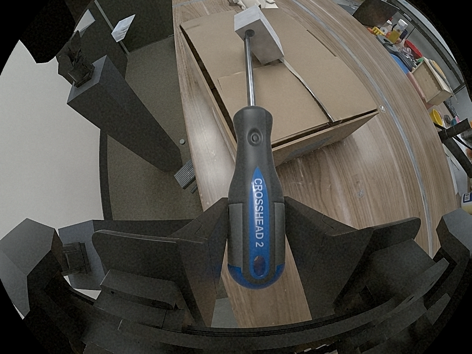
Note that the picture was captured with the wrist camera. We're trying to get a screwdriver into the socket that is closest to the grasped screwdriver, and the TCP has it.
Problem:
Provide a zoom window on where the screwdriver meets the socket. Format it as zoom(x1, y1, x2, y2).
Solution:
zoom(190, 0, 290, 100)
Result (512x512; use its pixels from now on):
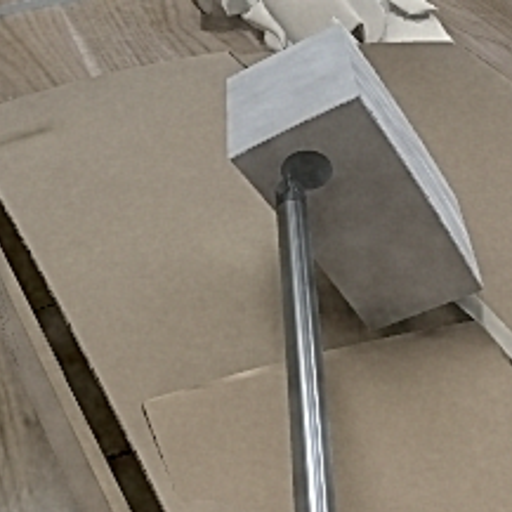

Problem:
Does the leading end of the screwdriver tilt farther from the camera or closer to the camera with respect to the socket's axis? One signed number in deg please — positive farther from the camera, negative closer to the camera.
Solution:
0
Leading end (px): [288, 177]
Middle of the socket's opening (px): [306, 170]
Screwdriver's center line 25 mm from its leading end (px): [294, 242]
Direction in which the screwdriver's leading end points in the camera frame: [-0.01, -0.97, 0.23]
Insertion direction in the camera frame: [-0.01, -0.98, 0.22]
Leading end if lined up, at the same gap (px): [307, 177]
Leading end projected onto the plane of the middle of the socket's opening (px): [288, 170]
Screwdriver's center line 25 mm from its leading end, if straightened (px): [295, 243]
